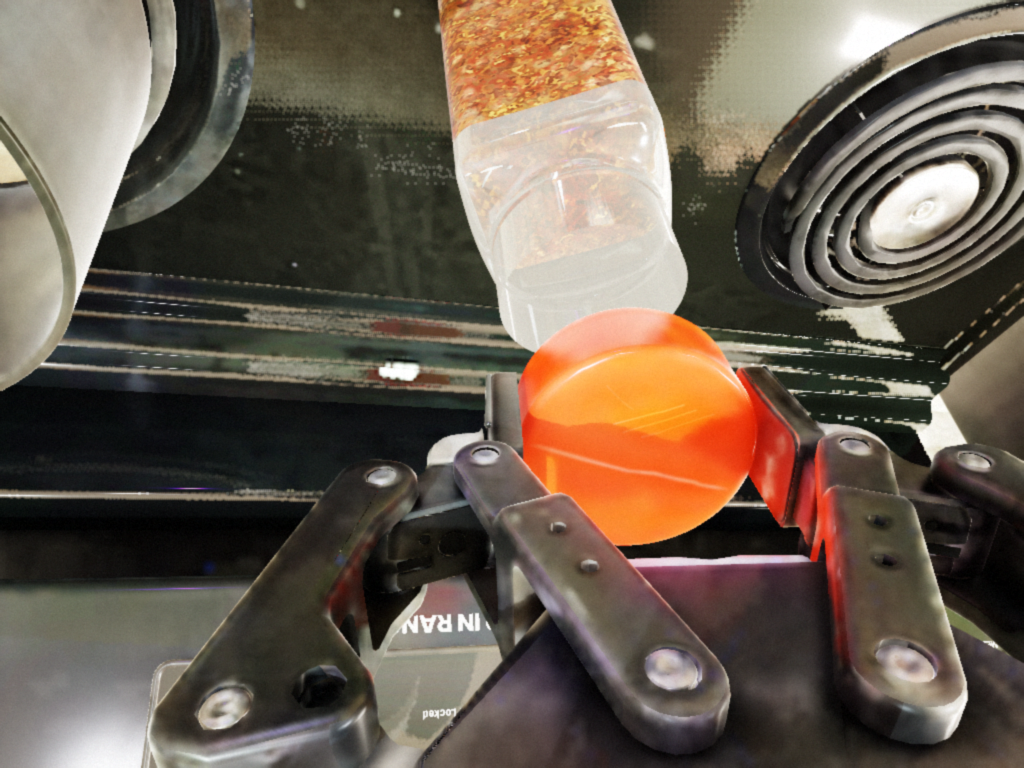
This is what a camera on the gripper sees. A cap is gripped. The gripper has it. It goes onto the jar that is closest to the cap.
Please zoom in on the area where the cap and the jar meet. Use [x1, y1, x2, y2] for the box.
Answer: [360, 90, 870, 600]
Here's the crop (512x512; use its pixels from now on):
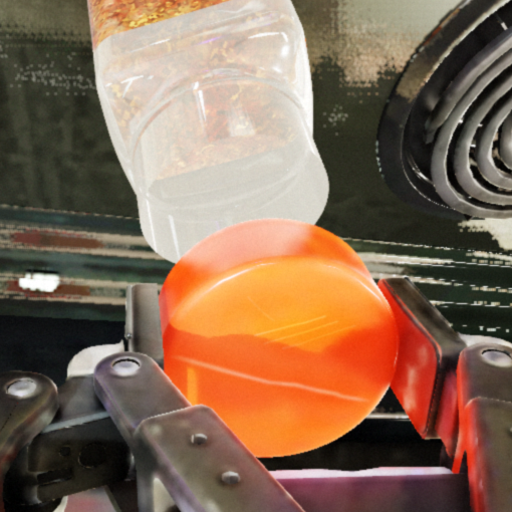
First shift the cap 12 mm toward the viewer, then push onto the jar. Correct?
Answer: No. Swing the cap's back end 24 degrees away from the viewer, pivoting on its leading end. Then make that move, and guide it straight on.
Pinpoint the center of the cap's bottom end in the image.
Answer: (263, 318)
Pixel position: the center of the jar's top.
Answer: (234, 210)
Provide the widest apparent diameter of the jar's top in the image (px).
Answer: 194 px
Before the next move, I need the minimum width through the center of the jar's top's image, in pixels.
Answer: 129 px
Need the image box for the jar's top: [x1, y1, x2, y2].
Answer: [140, 135, 329, 270]
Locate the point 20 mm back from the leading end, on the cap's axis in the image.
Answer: (278, 364)
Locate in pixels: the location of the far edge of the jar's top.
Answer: (248, 266)
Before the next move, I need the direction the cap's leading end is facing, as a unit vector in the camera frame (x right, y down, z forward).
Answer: [-0.03, -0.49, 0.87]
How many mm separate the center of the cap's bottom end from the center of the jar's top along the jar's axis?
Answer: 27 mm
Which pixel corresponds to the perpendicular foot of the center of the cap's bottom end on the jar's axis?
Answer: (255, 292)
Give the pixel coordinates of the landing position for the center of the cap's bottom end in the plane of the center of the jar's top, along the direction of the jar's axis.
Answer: (242, 238)
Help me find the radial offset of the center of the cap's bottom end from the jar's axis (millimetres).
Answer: 12 mm
